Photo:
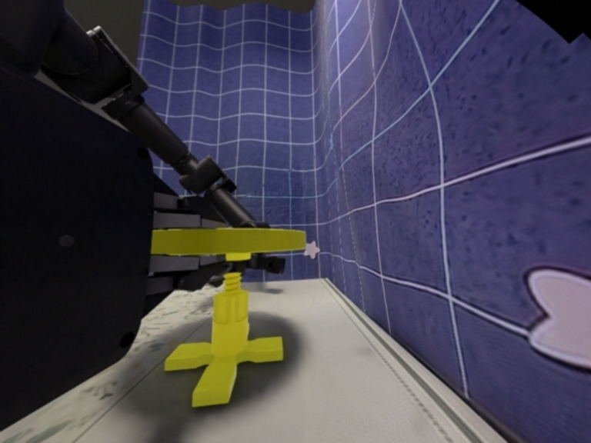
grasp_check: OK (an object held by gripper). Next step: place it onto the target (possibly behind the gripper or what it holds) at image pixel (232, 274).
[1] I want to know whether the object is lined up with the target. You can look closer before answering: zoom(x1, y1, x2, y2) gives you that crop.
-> zoom(200, 220, 300, 320)
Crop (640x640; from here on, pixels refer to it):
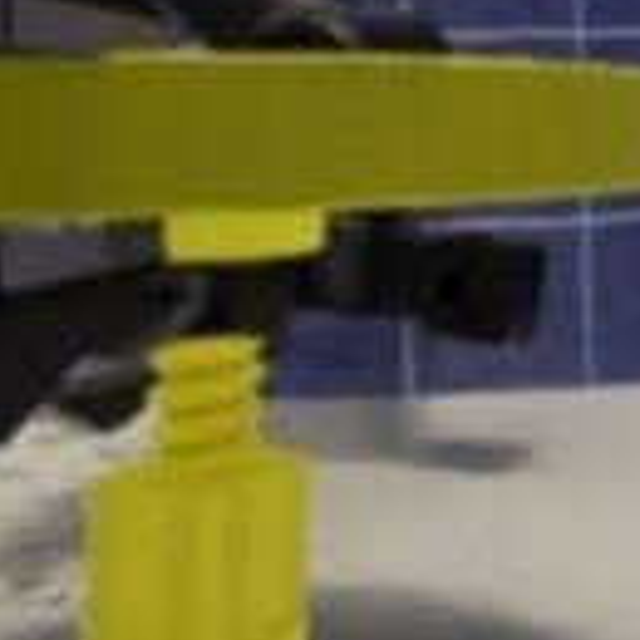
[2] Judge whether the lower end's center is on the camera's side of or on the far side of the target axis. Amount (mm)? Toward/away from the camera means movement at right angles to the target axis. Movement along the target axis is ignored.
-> Hard to tell from this view: somewhere between 4.0 mm to the far side and 30.0 mm to the far side. A closer look or another angle would help.
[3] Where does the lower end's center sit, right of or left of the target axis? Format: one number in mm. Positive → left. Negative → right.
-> -1.7
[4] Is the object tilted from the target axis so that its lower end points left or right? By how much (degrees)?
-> Right, 1°
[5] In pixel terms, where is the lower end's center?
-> [221, 251]
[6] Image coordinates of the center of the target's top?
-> [209, 345]
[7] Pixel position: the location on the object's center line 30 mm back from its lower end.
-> [224, 108]
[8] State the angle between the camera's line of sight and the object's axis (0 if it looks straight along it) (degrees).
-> 85°
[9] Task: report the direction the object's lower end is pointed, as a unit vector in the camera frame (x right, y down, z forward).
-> [0.02, 0.99, -0.12]
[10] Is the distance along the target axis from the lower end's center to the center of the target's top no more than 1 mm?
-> No
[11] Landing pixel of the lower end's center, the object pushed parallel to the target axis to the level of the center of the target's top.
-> [218, 338]
